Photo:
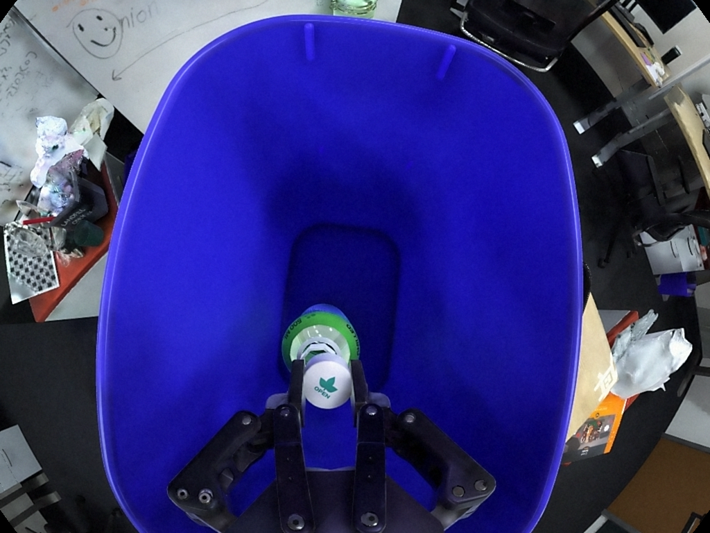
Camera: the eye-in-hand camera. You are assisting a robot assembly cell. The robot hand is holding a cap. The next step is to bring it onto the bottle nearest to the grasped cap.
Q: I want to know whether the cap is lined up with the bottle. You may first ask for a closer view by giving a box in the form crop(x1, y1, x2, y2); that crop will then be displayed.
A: crop(270, 330, 370, 430)
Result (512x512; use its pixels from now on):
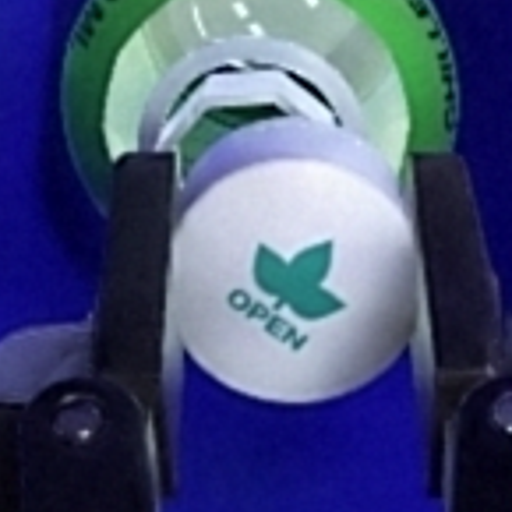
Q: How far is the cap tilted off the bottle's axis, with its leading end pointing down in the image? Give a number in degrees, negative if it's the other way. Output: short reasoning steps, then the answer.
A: Leading end at (292, 232)
20 mm back along its center line: (294, 282)
If it were straight, that would be at (292, 279)
The difference has a component of 3.1 px down in the image
At about 8.37 px/mm, that's 3.1 / 8.37 = 0.4 mm
Its tail end leans asin(0.4 / 20) = 1° that way, so its leading end points up in the image
=> -1
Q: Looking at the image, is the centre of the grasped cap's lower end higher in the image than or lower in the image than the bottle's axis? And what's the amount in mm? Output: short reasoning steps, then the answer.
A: Leading end at (292, 232), bottle at (248, 182)
Gap along the axis ≈ 5.0 mm
Pushed straight on, it lands at (292, 221)
Its miss has a component of 39.4 px down in the image
Scale that way ≈ 7.49 px/mm
Offset = 39.4 / 7.49 = 5.3 mm
=> 5.3 mm lower
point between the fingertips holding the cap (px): (292, 207)
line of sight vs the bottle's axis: 14°
